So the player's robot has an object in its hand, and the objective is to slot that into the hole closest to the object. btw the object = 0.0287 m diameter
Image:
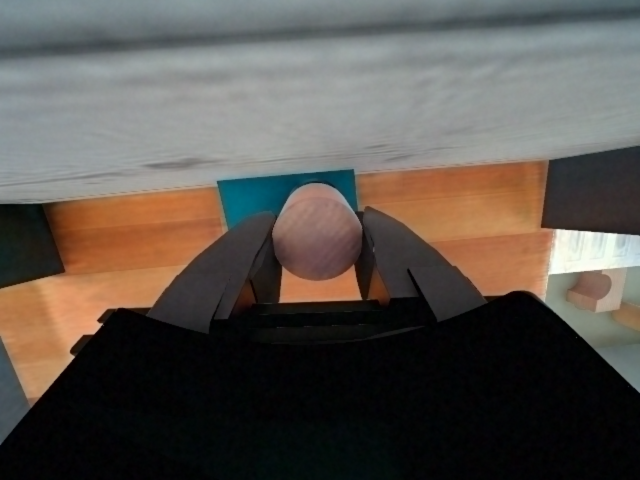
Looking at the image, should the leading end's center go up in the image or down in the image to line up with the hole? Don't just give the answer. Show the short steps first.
Leading end at [316, 216], hole at [315, 207]
Gap along the axis ≈ 18.0 mm
Pushed straight in, it lands at [315, 213]
Its miss has a component of 5.6 px down in the image
Scale that way ≈ 1.93 px/mm
Offset = 5.6 / 1.93 = 2.9 mm
Answer: up
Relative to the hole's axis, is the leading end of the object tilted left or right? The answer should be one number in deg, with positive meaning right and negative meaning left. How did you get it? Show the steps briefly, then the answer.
Leading end at [316, 216]
20 mm back along its center line: [317, 232]
If it were straight, that would be at [318, 221]
The difference has a component of 1.0 px left
At about 2.87 px/mm, that's 1.0 / 2.87 = 0.3 mm
Its back end leans asin(0.3 / 20) = 1° that way, so its leading end points right
Answer: +1
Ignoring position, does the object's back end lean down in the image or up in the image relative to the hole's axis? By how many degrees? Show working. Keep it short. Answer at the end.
Leading end at [316, 216]
20 mm back along its center line: [317, 232]
If it were straight, that would be at [318, 221]
The difference has a component of 11.8 px down in the image
At about 2.86 px/mm, that's 11.8 / 2.86 = 4.1 mm
Its back end leans asin(4.1 / 20) = 12° that way, so its leading end points up in the image
Answer: 12 degrees down
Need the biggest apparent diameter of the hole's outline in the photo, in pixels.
58
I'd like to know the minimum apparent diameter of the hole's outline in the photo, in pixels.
57
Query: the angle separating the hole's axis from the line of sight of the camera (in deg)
3
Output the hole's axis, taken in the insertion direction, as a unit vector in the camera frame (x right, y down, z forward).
[-0.05, -0.19, 0.98]
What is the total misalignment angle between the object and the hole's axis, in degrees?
12
